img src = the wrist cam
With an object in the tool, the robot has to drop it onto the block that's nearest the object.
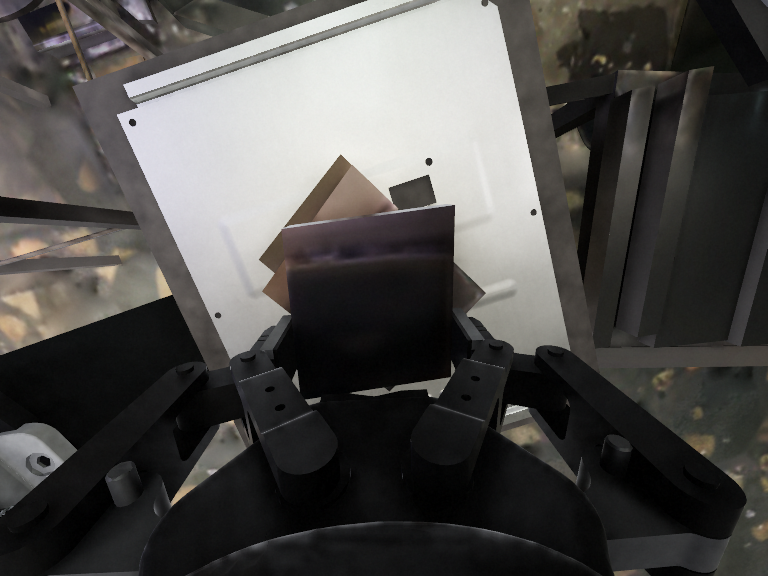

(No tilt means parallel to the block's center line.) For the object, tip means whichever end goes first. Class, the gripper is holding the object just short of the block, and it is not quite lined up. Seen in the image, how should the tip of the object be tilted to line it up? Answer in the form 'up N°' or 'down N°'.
down 5°

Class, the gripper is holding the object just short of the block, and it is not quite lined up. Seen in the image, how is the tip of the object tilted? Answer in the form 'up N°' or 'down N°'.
up 5°

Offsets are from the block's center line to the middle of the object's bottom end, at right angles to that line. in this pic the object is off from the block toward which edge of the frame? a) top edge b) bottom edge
b

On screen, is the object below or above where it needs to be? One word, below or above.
below

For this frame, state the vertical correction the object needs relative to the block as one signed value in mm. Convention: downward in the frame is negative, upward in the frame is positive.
+4.8 mm
